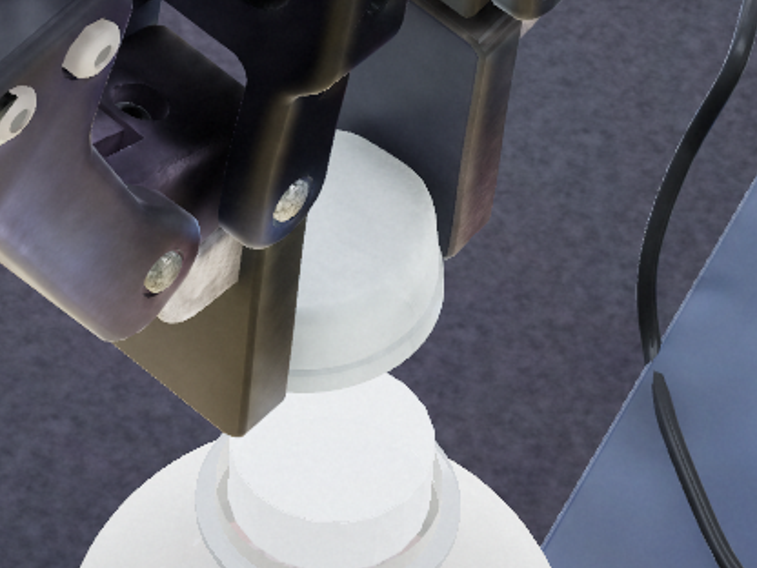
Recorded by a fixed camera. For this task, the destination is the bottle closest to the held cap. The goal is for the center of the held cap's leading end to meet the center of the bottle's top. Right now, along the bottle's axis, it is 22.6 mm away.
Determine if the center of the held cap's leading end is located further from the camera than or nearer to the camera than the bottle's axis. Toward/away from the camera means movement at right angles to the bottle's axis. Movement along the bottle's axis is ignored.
further
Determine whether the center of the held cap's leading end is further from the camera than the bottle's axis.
yes
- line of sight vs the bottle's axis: 37.5°
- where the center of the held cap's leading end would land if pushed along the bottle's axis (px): x=300, y=424
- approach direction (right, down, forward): [-0.01, 0.67, 0.74]
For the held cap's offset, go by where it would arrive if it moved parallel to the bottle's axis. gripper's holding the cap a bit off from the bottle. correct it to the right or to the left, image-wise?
to the right
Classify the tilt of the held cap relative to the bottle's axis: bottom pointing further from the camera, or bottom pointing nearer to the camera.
nearer
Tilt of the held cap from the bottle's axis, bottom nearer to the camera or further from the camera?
nearer
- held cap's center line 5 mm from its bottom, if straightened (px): x=310, y=260
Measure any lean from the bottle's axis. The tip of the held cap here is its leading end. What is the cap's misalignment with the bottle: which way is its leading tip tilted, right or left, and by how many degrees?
Right, 5.0 degrees
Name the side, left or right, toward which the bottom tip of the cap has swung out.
right
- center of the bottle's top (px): x=332, y=438
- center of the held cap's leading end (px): x=308, y=291
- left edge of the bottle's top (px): x=228, y=431
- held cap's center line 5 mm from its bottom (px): x=306, y=259
